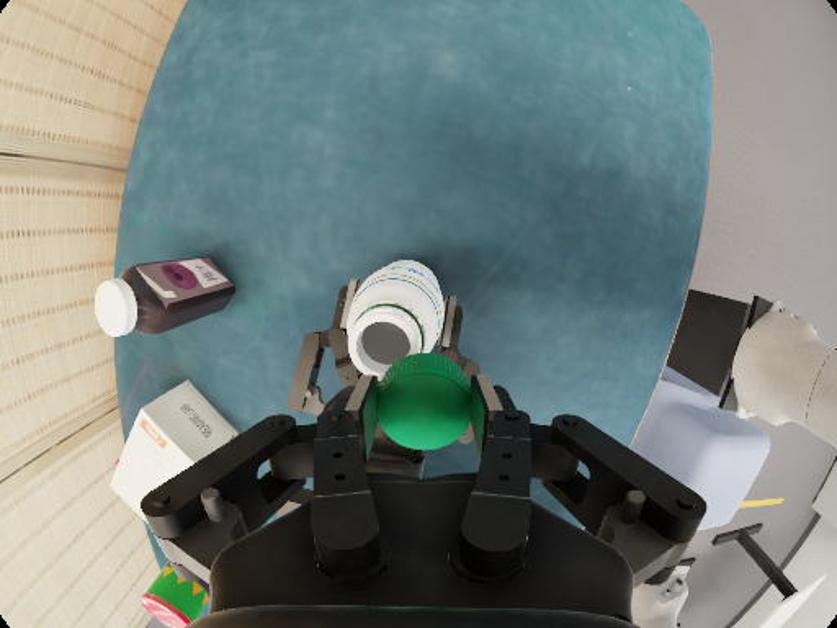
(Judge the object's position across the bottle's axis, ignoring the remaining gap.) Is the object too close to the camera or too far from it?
Too far
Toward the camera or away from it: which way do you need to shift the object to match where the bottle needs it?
Toward
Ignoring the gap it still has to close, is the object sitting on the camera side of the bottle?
No
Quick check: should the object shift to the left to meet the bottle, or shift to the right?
It should shift to the left.
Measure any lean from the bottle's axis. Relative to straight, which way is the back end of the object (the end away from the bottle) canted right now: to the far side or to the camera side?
Far side
